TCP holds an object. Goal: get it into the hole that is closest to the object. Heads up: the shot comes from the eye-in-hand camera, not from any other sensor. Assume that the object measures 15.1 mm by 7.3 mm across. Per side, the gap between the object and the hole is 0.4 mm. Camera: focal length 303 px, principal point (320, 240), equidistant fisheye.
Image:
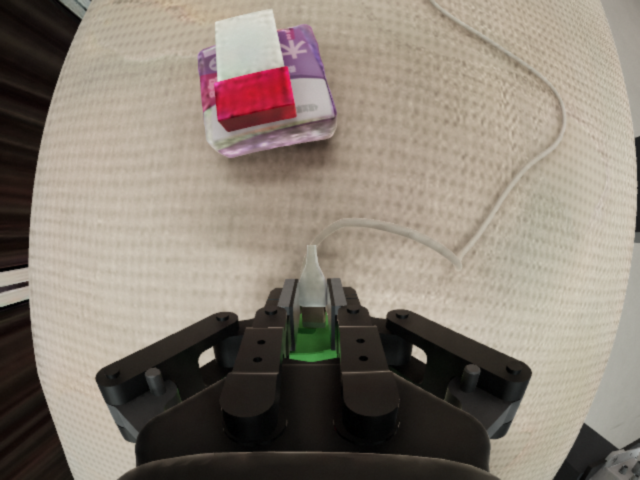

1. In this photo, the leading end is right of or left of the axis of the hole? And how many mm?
Right, 7.3 mm

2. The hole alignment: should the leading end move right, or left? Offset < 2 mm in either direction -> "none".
Left

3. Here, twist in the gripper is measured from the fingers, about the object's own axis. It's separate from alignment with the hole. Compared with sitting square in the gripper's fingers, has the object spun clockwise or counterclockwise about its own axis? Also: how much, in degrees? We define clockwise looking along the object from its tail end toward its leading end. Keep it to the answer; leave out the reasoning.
Clockwise, 14°

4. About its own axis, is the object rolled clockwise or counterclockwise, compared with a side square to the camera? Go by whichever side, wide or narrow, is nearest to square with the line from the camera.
Clockwise
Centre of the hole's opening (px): (300, 330)
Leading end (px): (314, 326)
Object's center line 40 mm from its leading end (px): (311, 252)
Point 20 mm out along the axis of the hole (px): (299, 295)
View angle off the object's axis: 72°
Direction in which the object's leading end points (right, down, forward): [0.03, 1.00, 0.03]
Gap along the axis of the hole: 2.1 mm
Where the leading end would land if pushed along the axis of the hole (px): (314, 330)
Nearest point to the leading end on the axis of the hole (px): (300, 327)
